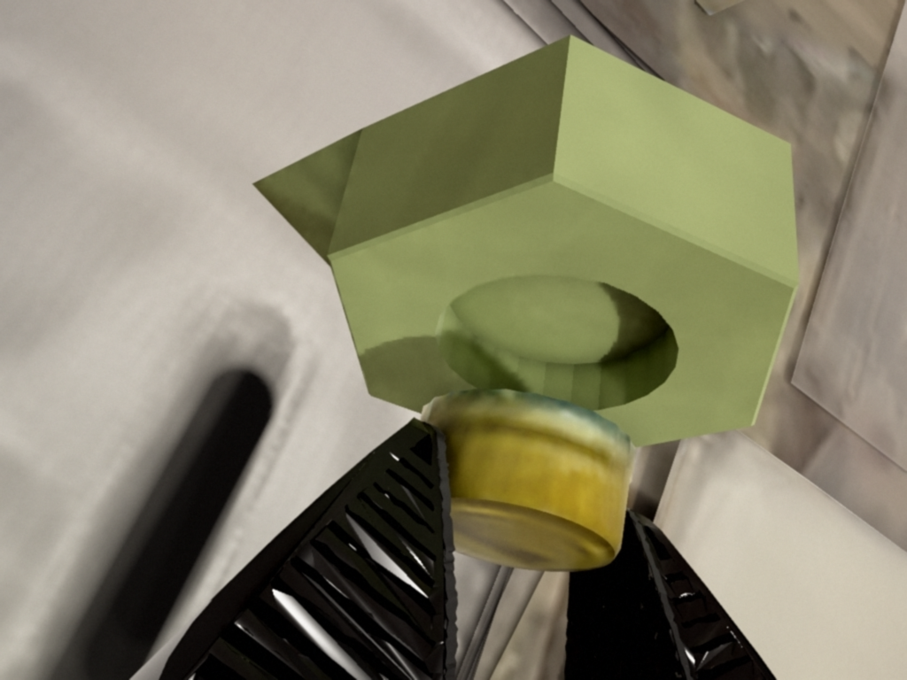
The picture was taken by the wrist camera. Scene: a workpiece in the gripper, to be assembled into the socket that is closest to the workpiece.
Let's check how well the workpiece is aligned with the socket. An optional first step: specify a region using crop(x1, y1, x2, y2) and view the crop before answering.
crop(300, 150, 740, 590)
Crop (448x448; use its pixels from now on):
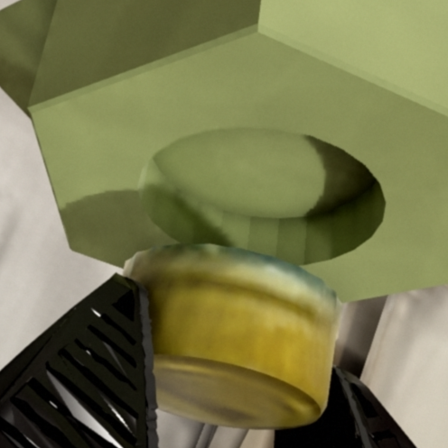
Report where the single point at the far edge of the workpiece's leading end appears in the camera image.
(227, 331)
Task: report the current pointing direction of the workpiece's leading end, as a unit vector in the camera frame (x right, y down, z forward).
[0.20, -0.87, 0.45]
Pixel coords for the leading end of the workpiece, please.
(230, 293)
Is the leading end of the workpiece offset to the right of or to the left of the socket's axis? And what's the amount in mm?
Left, 2 mm
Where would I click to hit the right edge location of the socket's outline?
(384, 217)
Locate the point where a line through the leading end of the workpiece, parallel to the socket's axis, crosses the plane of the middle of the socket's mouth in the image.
(239, 217)
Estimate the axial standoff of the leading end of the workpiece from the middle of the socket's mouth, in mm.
12 mm
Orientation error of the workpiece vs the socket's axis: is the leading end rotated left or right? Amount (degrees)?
Right, 4°
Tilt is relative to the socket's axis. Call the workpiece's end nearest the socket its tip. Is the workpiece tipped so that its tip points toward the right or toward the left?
Its tip points toward the right.
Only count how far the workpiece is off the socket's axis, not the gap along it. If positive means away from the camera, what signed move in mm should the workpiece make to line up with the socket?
-4 mm
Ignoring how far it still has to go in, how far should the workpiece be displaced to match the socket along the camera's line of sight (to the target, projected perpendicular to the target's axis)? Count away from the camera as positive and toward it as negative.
-4 mm
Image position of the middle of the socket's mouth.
(259, 203)
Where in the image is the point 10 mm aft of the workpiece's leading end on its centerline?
(216, 367)
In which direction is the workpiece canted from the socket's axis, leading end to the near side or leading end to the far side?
Near side
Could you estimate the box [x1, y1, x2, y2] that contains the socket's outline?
[137, 125, 386, 267]
